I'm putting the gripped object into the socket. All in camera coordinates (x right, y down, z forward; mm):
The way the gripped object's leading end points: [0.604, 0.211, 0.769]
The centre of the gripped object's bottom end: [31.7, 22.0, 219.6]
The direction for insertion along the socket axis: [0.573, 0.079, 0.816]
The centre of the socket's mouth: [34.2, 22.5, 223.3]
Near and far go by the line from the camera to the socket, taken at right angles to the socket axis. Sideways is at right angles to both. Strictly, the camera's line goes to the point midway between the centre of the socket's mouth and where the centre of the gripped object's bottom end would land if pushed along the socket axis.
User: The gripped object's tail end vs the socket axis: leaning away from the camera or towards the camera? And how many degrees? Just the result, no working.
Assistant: Away, 2.6 degrees
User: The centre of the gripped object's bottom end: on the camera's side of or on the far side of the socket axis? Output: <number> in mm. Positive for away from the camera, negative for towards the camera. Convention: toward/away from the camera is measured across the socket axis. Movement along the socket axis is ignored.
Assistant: 0
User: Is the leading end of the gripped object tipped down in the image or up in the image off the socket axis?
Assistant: Down
